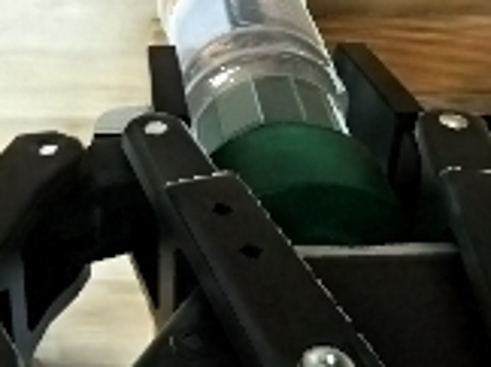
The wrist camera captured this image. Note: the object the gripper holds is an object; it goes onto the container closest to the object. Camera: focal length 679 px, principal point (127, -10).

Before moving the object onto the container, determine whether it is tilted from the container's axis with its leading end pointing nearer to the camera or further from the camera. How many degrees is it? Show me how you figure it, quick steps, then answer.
If it were straight, the object would be seen about 47° from end-on
It's seen about 48° from end-on
Its tail end leans 48 - 47 = 1° further from the camera, so its leading end points nearer to the camera
Answer: Nearer, 1°
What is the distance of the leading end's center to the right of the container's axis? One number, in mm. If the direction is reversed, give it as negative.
-0.1
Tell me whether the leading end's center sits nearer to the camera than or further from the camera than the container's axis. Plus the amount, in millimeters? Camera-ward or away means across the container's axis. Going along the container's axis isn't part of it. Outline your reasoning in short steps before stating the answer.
Leading end at (284, 197), container at (279, 178)
Gap along the axis ≈ 7.5 mm
Pushed straight on, it lands at (276, 171)
Its miss has a component of 8.1 px nearer to the camera
Scale that way ≈ 3.44 px/mm
Offset = 8.1 / 3.44 = 2.4 mm
Answer: Nearer, 2.4 mm
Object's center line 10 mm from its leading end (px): (294, 237)
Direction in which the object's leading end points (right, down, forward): [0.00, -0.50, 0.87]
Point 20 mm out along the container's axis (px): (301, 255)
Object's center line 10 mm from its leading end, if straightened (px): (295, 237)
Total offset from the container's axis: 2.4 mm
